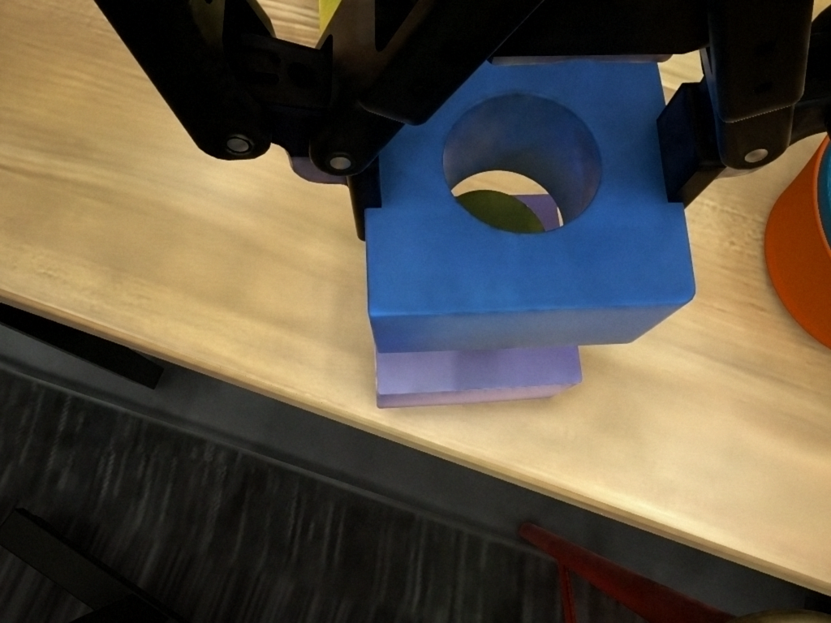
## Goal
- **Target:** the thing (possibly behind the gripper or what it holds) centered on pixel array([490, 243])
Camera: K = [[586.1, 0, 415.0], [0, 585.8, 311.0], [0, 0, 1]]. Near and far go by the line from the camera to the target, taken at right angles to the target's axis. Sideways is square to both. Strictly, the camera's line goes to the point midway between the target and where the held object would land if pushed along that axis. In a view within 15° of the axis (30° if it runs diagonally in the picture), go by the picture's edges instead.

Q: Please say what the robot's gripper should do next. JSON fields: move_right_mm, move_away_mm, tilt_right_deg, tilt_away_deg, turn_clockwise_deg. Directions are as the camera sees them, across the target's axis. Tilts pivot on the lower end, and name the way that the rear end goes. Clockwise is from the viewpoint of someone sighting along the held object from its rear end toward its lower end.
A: {"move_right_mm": 0.2, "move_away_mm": -1.7, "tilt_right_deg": 3, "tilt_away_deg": 2, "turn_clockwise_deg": 0}
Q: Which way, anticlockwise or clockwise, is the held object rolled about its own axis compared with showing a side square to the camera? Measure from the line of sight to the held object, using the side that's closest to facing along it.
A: anticlockwise
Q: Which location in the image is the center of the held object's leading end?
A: x=498, y=226
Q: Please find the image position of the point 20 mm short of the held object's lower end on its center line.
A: x=509, y=195
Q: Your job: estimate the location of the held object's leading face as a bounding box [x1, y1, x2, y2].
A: [370, 114, 641, 354]
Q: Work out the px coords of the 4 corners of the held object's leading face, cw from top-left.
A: x=370, y=121, x=606, y=114, x=641, y=343, x=376, y=354
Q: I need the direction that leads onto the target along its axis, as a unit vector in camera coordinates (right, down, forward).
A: [-0.08, 0.28, 0.96]
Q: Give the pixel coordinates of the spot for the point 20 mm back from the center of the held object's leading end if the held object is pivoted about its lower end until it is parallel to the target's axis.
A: x=514, y=195
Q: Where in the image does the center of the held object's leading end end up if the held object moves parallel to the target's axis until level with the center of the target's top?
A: x=492, y=238
